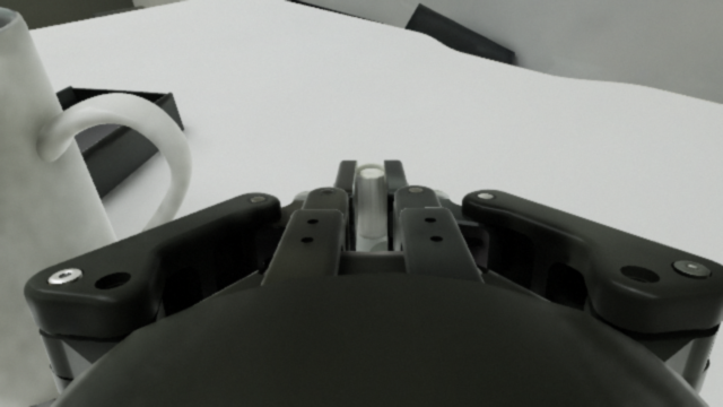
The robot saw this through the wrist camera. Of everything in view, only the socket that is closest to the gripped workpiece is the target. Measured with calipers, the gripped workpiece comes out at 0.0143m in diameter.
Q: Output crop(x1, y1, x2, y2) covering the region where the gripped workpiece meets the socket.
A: crop(300, 130, 480, 310)
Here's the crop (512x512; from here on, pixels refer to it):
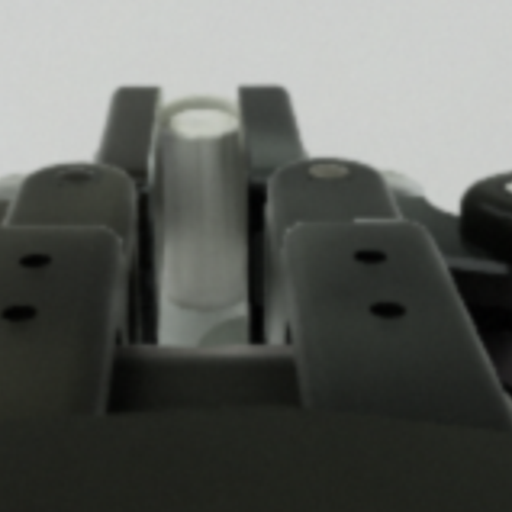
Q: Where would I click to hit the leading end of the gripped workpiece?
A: (206, 284)
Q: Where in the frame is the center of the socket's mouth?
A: (256, 356)
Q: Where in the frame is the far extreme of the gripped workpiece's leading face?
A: (207, 257)
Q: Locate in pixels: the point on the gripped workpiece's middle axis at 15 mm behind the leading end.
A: (203, 196)
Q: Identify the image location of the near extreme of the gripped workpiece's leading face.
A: (206, 312)
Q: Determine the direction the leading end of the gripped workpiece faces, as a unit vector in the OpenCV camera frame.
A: [0.04, 0.85, 0.52]
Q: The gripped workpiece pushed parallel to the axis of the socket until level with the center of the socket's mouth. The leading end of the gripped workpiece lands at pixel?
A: (208, 345)
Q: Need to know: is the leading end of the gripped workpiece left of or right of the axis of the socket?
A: Left
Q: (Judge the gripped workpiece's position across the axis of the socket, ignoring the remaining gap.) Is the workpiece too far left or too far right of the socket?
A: left
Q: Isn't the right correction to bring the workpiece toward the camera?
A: Yes
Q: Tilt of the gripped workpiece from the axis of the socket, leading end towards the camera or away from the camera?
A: Towards
